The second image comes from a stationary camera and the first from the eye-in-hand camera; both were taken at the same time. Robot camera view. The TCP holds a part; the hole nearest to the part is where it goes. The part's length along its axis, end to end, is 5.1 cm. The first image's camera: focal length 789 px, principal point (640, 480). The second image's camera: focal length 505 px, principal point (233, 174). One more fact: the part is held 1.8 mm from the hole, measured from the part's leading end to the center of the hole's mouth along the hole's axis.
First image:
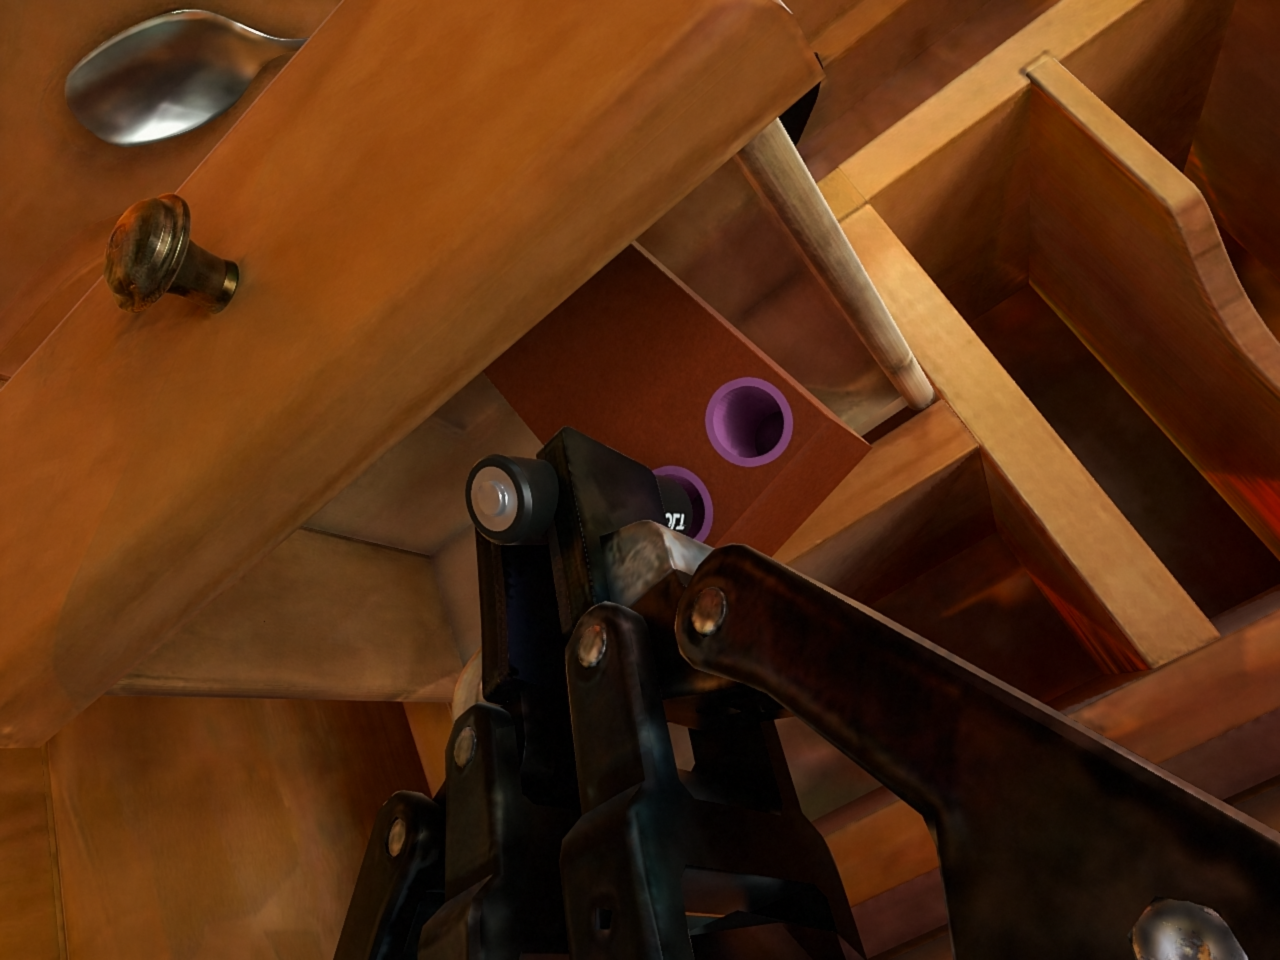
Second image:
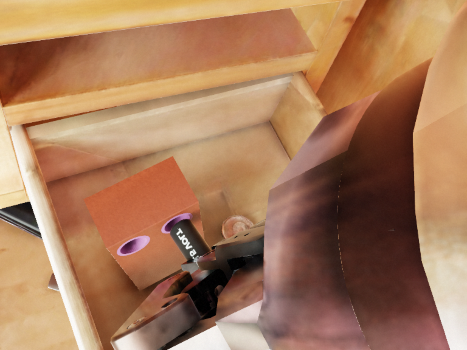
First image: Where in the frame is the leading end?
(666, 509)
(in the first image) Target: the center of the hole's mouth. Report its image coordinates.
(672, 509)
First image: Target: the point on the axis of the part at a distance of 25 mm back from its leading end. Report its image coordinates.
(588, 505)
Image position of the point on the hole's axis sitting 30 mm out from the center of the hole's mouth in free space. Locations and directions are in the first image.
(585, 486)
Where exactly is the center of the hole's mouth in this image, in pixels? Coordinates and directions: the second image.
(177, 223)
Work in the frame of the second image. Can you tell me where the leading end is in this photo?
(179, 226)
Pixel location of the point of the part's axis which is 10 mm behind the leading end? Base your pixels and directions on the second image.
(190, 242)
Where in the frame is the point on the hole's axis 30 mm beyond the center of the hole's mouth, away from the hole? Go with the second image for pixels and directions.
(205, 276)
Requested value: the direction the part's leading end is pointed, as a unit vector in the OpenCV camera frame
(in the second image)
[-0.58, -0.72, 0.37]
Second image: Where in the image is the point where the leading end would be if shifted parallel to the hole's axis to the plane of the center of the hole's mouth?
(177, 223)
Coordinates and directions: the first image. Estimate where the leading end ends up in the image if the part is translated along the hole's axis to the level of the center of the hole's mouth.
(670, 510)
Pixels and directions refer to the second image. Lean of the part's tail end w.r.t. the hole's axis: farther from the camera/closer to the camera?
closer
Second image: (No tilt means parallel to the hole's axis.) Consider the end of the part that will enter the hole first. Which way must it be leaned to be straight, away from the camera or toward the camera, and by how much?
Toward the camera, 2°
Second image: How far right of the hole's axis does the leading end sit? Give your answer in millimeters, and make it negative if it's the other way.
+0.3
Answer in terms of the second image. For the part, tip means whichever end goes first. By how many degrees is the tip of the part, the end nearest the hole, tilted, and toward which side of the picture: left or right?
6° to the left
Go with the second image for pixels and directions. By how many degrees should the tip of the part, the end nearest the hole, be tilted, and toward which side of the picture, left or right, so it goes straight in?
6° to the right
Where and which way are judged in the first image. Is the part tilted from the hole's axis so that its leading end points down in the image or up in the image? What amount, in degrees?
7° up
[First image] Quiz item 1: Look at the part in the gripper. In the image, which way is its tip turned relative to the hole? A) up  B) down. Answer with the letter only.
A
